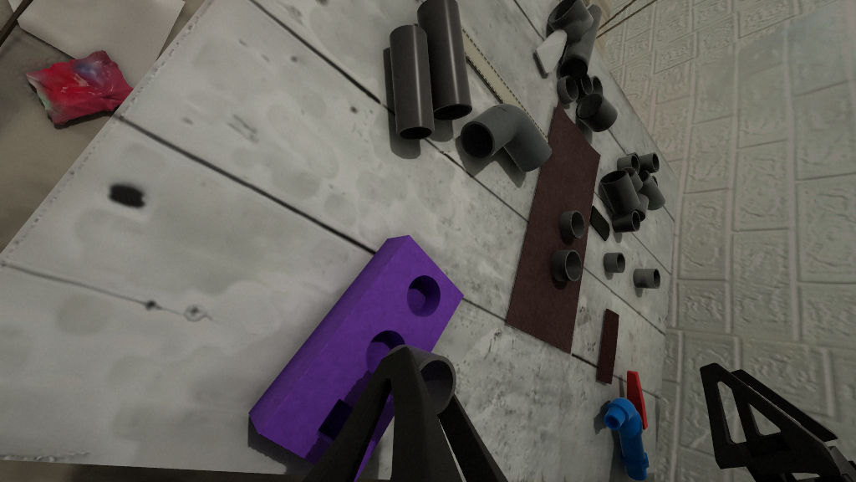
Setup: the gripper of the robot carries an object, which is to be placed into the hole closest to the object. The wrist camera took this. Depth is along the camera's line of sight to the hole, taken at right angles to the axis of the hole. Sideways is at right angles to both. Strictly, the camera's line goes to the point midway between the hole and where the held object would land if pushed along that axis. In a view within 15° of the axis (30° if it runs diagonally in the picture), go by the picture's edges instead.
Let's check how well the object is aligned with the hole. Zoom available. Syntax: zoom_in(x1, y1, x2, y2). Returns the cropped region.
zoom_in(300, 300, 460, 460)
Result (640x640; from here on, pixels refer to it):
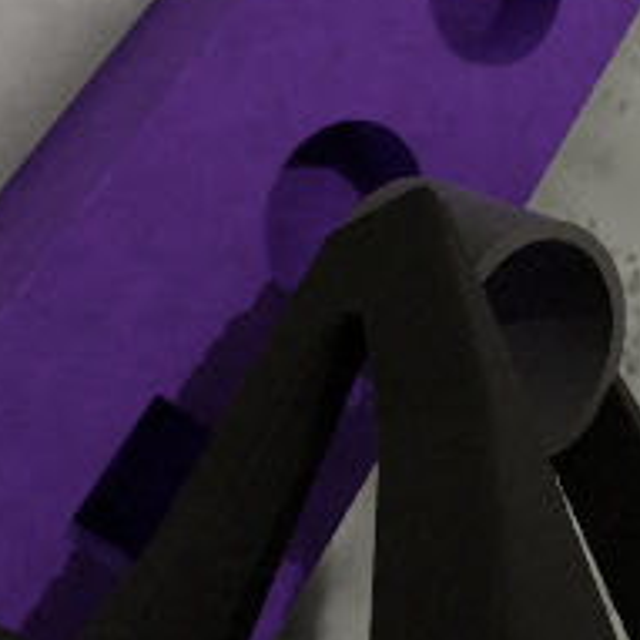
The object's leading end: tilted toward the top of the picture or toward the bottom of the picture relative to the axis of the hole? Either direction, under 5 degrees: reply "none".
none
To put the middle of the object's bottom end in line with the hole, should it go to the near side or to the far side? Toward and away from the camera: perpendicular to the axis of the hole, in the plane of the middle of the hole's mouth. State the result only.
far side
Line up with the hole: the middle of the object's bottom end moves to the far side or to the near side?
far side
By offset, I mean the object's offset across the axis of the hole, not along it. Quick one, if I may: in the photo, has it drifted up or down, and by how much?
Down, 4.2 mm
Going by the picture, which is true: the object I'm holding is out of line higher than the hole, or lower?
lower
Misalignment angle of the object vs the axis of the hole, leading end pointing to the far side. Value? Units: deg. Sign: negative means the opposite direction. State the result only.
-1
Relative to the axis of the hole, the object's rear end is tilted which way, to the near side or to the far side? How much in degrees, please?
far side, 1 degree
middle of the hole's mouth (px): (347, 214)
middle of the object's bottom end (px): (407, 280)
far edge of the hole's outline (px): (416, 243)
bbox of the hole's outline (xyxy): [263, 119, 423, 310]
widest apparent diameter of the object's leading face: 219 px
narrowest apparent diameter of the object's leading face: 163 px
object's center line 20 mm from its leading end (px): (515, 329)
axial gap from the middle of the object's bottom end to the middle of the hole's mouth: 2.15 cm
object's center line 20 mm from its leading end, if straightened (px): (514, 328)
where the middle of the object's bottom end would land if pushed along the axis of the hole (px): (316, 239)
